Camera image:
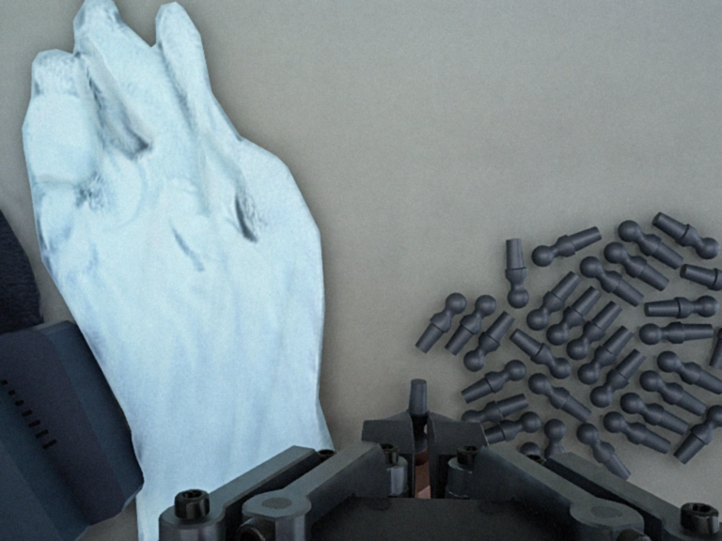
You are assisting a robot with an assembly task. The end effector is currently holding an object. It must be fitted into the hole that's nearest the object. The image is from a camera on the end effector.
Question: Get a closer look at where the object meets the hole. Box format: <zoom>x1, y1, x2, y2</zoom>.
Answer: <zoom>350, 350, 490, 490</zoom>
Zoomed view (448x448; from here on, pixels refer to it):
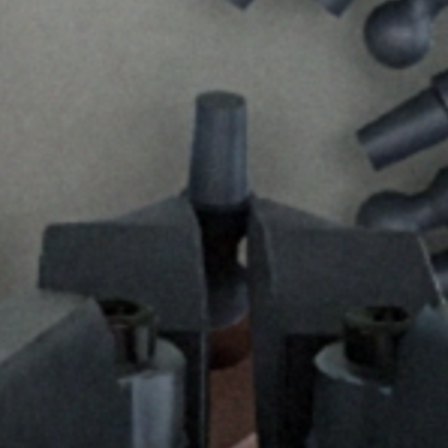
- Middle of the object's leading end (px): (214, 325)
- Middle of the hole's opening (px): (209, 340)
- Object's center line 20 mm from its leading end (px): (220, 130)
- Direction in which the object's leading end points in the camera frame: [-0.01, 0.97, 0.23]

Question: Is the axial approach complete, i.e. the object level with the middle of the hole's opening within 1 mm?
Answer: Yes
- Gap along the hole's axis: 0.3 mm
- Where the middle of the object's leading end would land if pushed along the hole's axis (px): (214, 327)

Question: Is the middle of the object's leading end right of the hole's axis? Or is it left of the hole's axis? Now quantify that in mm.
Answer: Right, 0.4 mm

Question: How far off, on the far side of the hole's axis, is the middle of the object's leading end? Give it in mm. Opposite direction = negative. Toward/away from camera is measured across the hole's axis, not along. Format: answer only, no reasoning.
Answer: +1.9

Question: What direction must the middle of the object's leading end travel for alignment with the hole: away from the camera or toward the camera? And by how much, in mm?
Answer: Toward, 1.9 mm

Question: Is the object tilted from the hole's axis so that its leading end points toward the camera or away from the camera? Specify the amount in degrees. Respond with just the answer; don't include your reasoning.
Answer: Toward, 14°

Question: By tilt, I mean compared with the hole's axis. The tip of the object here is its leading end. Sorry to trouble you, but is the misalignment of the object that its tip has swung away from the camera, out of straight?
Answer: No
